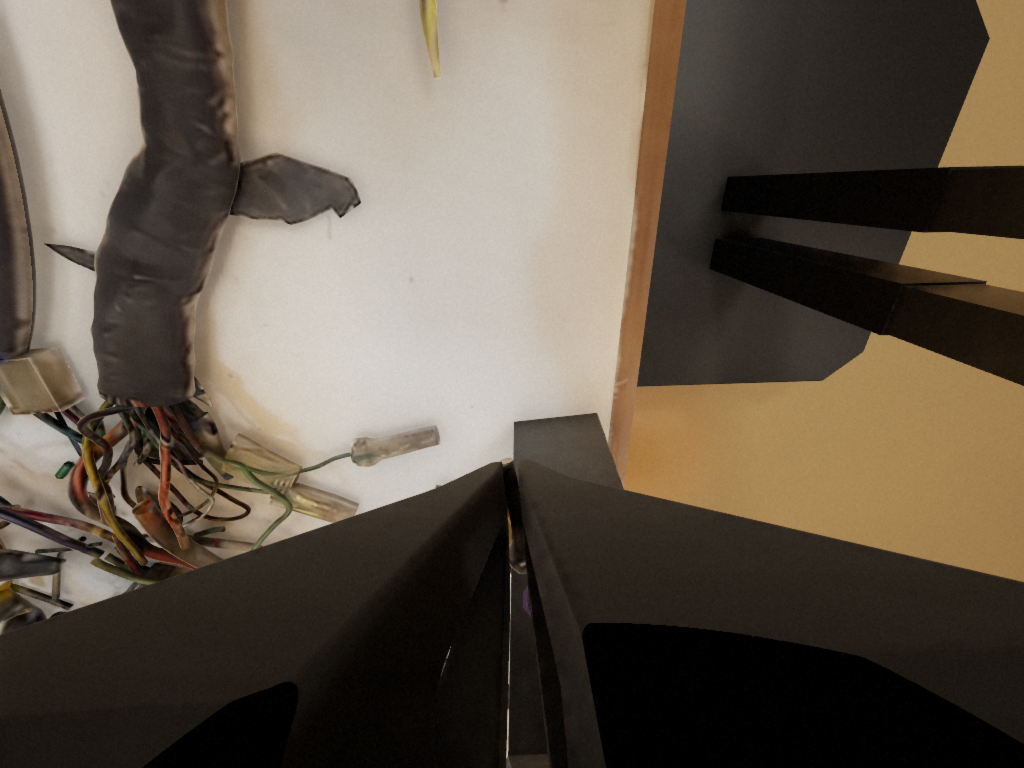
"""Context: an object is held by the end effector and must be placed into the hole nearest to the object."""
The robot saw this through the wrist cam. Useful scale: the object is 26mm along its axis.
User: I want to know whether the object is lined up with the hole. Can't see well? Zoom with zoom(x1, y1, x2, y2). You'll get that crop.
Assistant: zoom(350, 410, 630, 690)
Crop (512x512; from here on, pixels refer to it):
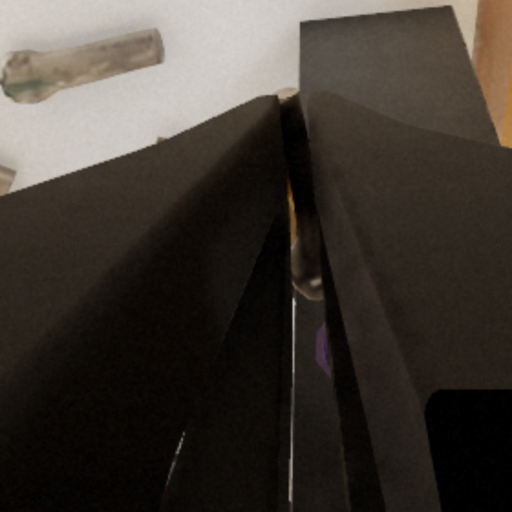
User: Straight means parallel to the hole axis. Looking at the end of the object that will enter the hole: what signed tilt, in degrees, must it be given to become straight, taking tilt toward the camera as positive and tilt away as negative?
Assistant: -15°
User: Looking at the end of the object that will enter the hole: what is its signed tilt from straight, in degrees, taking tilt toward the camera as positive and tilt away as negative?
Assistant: 15°
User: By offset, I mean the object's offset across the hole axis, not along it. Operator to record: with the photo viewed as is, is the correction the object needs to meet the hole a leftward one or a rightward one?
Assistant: Rightward
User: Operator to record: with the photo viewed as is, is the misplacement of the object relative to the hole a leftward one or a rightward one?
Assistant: Leftward
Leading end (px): [318, 290]
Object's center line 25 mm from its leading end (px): [283, 104]
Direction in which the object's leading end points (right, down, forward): [0.17, 0.96, 0.20]
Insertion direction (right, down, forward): [0.13, 0.89, 0.45]
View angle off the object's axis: 53°
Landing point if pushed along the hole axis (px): [329, 351]
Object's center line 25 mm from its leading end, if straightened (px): [290, 134]
